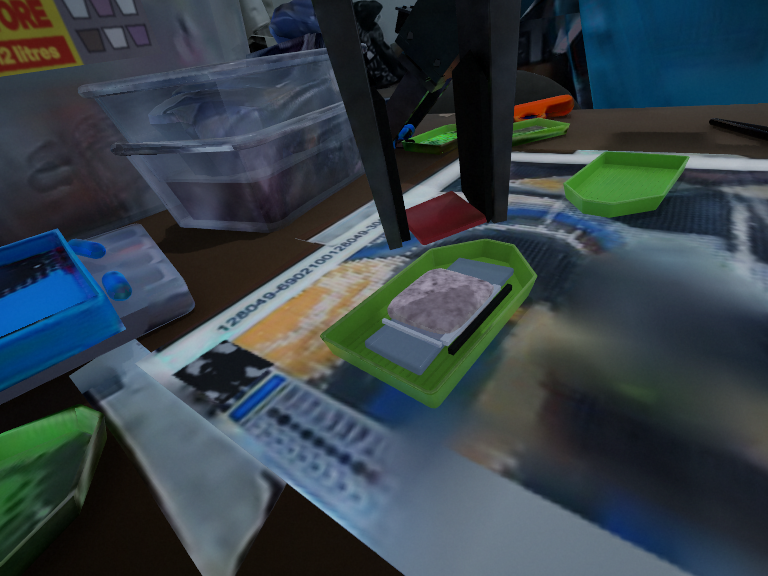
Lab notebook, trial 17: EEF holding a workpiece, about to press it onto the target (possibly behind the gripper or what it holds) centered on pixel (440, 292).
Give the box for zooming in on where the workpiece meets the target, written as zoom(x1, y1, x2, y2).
zoom(350, 170, 570, 390)
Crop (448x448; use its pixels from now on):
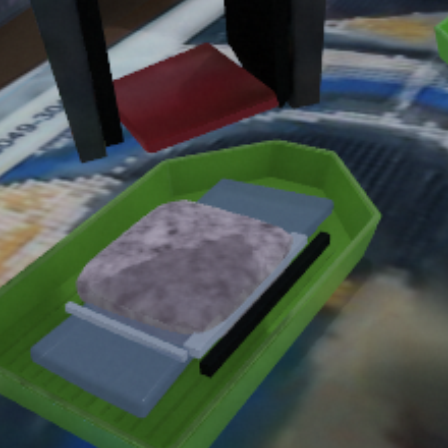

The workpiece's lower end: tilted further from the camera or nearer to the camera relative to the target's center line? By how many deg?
5° further

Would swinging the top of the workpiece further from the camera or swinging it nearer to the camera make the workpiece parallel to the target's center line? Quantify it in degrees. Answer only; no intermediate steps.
5° further

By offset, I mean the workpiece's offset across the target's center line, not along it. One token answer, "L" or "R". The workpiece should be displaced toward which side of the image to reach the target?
L

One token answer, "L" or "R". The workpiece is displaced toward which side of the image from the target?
R

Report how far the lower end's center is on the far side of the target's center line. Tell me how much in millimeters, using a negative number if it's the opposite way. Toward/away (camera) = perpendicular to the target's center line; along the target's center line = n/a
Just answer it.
-2.0

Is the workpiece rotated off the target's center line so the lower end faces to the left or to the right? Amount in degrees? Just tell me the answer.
3° right

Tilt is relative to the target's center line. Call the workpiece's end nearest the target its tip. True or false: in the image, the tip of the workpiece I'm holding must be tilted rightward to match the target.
False
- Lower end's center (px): (181, 99)
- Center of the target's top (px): (185, 248)
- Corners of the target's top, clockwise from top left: (71, 271), (171, 191), (296, 227), (202, 323)
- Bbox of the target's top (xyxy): [71, 191, 296, 323]
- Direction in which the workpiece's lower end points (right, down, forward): [0.19, 0.77, 0.61]
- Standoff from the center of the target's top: 30.6 mm
